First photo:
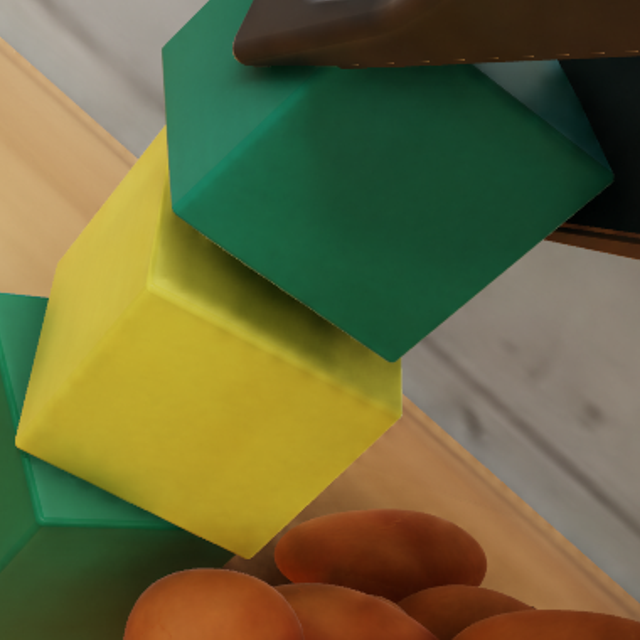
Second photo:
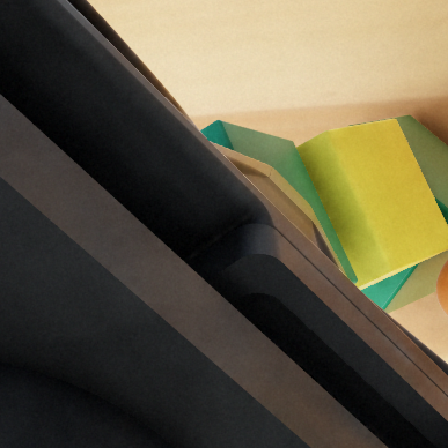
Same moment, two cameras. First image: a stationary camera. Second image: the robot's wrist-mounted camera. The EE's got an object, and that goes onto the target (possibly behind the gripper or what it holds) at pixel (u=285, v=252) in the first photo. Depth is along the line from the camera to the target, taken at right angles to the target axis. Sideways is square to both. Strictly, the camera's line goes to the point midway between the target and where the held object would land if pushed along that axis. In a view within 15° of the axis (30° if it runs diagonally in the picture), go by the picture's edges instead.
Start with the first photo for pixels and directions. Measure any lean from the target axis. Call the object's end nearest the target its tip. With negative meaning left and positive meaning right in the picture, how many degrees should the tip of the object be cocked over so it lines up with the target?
6°
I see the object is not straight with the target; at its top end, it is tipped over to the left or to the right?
It is tipped to the right.
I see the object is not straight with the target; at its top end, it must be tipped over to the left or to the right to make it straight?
It must be tipped to the left.
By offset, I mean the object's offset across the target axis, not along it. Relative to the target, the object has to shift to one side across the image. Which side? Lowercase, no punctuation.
right
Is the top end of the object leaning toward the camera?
No
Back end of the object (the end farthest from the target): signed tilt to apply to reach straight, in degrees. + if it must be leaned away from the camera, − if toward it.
-12°
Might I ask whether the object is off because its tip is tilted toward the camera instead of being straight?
Yes
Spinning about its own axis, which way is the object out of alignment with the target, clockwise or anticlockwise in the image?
It's out anticlockwise.
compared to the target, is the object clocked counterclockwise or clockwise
counterclockwise
